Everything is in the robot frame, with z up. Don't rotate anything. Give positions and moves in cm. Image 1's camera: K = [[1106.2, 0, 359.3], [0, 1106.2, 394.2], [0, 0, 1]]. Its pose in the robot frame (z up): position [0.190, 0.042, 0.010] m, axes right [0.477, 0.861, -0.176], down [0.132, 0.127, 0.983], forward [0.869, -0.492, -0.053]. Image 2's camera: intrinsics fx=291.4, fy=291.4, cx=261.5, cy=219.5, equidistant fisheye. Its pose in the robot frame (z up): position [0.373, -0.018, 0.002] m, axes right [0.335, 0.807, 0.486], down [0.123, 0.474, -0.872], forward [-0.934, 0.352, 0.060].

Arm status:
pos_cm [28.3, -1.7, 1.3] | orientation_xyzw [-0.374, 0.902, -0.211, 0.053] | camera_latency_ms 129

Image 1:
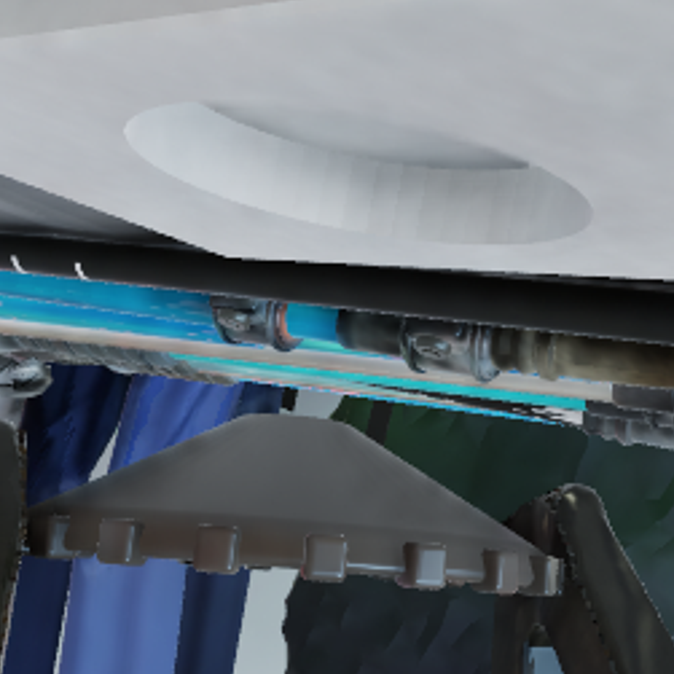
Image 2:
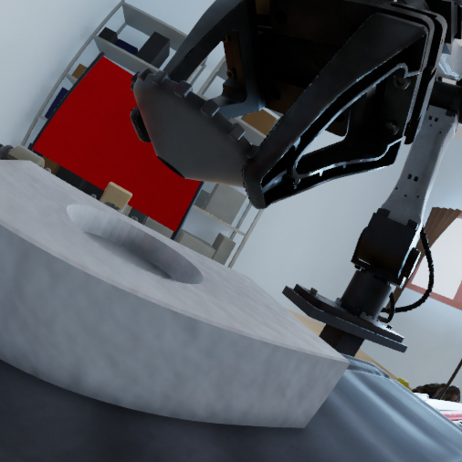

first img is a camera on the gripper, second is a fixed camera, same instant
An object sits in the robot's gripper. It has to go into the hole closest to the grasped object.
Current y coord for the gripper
-1.7
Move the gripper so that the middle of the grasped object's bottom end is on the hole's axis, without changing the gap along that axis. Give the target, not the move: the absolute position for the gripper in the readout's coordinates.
[28.4, -1.5, 1.3]
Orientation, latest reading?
[-0.374, 0.902, -0.211, 0.053]
